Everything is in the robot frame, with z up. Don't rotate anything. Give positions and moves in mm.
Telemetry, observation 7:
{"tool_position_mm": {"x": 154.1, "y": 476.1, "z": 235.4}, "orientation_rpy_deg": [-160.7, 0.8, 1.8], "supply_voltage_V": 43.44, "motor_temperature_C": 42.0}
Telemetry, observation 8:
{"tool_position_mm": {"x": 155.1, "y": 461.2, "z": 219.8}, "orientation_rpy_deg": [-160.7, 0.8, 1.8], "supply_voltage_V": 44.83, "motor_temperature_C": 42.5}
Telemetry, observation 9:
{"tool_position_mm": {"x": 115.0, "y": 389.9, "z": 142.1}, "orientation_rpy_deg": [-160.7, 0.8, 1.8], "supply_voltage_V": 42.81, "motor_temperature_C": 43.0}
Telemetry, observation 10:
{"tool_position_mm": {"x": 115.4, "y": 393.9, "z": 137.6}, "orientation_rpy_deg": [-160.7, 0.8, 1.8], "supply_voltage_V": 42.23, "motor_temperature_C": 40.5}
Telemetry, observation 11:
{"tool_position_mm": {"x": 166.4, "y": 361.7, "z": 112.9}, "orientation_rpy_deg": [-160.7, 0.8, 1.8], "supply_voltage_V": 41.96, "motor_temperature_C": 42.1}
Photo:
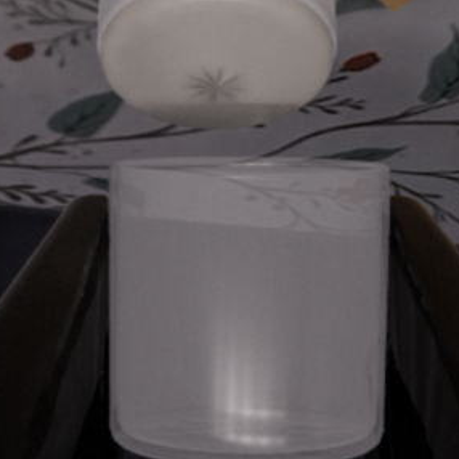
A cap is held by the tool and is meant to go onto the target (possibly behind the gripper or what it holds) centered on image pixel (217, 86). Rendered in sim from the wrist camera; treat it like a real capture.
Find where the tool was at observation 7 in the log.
{"x": 154.1, "y": 476.1, "z": 235.4}

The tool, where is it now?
{"x": 166.4, "y": 361.7, "z": 112.9}

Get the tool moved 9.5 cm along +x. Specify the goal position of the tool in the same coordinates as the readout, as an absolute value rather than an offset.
{"x": 261.4, "y": 361.7, "z": 112.9}
